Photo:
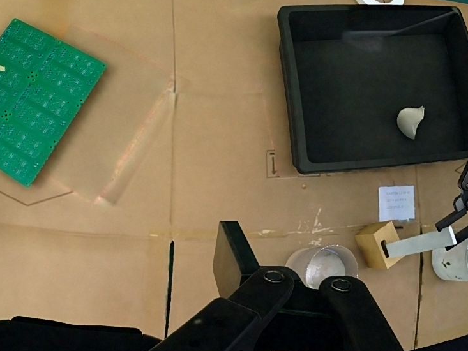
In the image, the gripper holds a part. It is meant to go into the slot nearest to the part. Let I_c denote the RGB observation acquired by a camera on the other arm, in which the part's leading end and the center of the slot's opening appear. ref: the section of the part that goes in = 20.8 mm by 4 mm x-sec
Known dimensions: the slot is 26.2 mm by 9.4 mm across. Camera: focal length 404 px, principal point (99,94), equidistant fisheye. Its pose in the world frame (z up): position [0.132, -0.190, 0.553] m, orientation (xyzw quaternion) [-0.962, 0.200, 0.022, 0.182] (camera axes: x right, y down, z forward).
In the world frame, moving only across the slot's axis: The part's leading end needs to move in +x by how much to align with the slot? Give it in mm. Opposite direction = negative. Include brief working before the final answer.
Move down in the image ≈ -2.7 mm, along [-0.52, -0.85, 0.00]
Move away from the camera ≈ -2.8 mm, along [0.85, -0.52, 0.00]
x: -2.7 × -0.52 + -2.8 × 0.85 = -1.0 mm
=> -1.0

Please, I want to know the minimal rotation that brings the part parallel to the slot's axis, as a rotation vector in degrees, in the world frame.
[8, 2, 0]

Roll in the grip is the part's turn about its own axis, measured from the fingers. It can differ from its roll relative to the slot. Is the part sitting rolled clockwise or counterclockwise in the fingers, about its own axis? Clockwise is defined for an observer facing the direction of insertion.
Clockwise

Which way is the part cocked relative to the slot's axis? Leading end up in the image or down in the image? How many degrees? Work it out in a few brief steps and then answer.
Leading end at (388,250)
50 mm back along its center line: (406,246)
If it were straight, that would be at (409,250)
The difference has a component of 4.1 px up in the image
At about 0.82 px/mm, that's 4.1 / 0.82 = 5.0 mm
Its back end leans asin(5.0 / 50) = 6° that way, so its leading end points down in the image
=> Down, 6°

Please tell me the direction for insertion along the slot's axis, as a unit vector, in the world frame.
[0.00, 0.00, -1.00]

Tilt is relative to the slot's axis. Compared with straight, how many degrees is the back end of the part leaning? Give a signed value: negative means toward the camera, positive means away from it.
-5°

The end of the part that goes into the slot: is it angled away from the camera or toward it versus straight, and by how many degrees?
Away from the camera, 5°
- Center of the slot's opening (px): (385,248)
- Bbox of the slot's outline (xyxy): [380, 239, 390, 258]
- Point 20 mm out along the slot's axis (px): (393,248)

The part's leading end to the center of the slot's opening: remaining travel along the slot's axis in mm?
Unclear at this size: probably 0 to 52 mm. A closer look would help.
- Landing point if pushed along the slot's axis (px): (387,250)
